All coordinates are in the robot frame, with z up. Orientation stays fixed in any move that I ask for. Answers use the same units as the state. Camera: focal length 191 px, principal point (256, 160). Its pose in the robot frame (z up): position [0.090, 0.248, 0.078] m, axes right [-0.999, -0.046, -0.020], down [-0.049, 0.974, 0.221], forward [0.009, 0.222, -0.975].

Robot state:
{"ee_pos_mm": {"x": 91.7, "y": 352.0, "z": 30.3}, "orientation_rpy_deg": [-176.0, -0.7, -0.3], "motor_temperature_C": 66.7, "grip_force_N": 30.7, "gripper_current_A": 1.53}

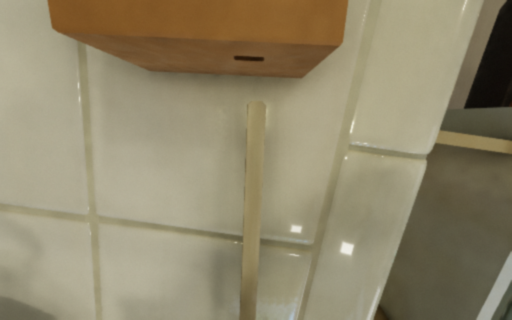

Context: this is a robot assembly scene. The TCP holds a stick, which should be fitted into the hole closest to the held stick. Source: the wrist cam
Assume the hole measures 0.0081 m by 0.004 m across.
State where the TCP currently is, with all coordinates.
{"x": 91.7, "y": 352.0, "z": 30.3}
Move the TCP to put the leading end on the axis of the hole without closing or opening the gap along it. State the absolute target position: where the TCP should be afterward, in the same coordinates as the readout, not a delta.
{"x": 94.3, "y": 352.0, "z": 30.5}
